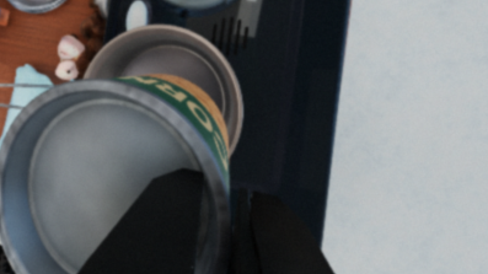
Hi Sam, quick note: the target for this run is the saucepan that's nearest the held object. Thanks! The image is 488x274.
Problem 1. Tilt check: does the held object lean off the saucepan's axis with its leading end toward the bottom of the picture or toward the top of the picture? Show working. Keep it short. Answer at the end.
Leading end at (159, 140)
50 mm back along its center line: (106, 199)
If it were straight, that would be at (114, 186)
The difference has a component of 13.8 px toward the bottom of the picture
At about 3.73 px/mm, that's 13.8 / 3.73 = 3.7 mm
Its back end leans asin(3.7 / 50) = 4° that way, so its leading end points toward the top of the picture
So: Up

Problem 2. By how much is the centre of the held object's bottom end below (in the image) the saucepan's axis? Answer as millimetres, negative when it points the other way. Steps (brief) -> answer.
Leading end at (159, 140), saucepan at (155, 109)
Gap along the axis ≈ 17.7 mm
Pushed straight in, it lands at (167, 132)
Its miss has a component of 23.1 px toward the bottom of the picture
Scale that way ≈ 1.77 px/mm
Offset = 23.1 / 1.77 = 13.1 mm
So: 13.1

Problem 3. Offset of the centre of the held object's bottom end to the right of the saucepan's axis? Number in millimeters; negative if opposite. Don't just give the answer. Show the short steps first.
Leading end at (159, 140), saucepan at (155, 109)
Gap along the axis ≈ 17.7 mm
Pushed straight in, it lands at (167, 132)
Its miss has a component of 11.8 px to the right
Scale that way ≈ 1.71 px/mm
Offset = 11.8 / 1.71 = 6.9 mm
So: 6.9

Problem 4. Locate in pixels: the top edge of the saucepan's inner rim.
(155, 30)
